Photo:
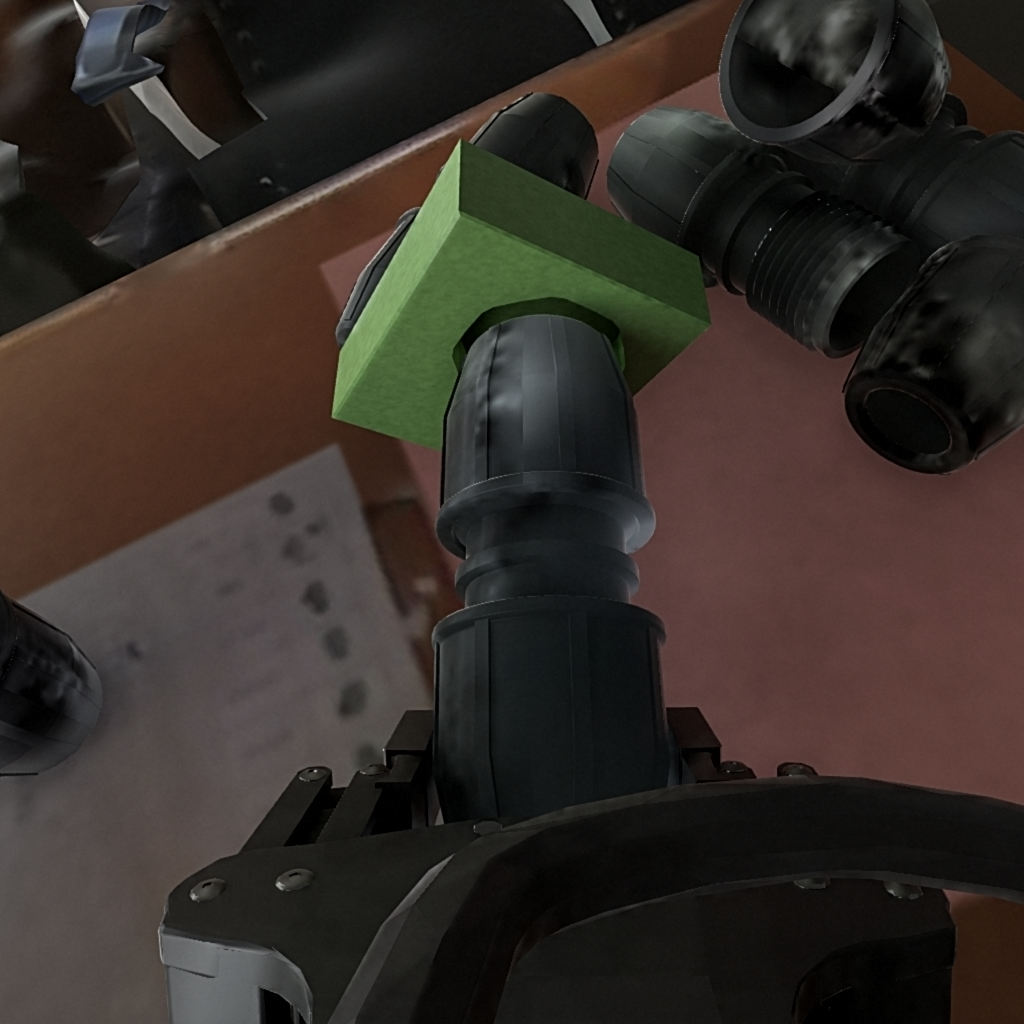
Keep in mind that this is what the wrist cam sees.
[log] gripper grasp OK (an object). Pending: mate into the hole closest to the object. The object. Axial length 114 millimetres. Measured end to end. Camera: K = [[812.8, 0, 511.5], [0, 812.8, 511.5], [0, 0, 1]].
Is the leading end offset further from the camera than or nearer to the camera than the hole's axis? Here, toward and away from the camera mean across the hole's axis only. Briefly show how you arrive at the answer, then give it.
Leading end at (539, 358), hole at (539, 361)
Gap along the axis ≈ 2.7 mm
Pushed straight in, it lands at (539, 349)
Its miss has a component of 11.9 px nearer to the camera
Scale that way ≈ 2.81 px/mm
Offset = 11.9 / 2.81 = 4.2 mm
=> nearer
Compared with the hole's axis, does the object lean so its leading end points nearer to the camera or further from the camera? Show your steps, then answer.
Leading end at (539, 358)
50 mm back along its center line: (545, 551)
If it were straight, that would be at (547, 541)
The difference has a component of 10.7 px further from the camera
At about 2.3 px/mm, that's 10.7 / 2.3 = 4.7 mm
Its back end leans asin(4.7 / 50) = 5° that way, so its leading end points nearer to the camera
=> nearer
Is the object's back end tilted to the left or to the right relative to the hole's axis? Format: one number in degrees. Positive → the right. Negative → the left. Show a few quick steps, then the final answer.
Leading end at (539, 358)
50 mm back along its center line: (545, 551)
If it were straight, that would be at (547, 541)
The difference has a component of 1.5 px to the left
At about 4.79 px/mm, that's 1.5 / 4.79 = 0.3 mm
Its back end leans asin(0.3 / 50) = 0° that way
=> 0
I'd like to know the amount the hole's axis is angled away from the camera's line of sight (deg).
48
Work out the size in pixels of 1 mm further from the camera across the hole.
2.8
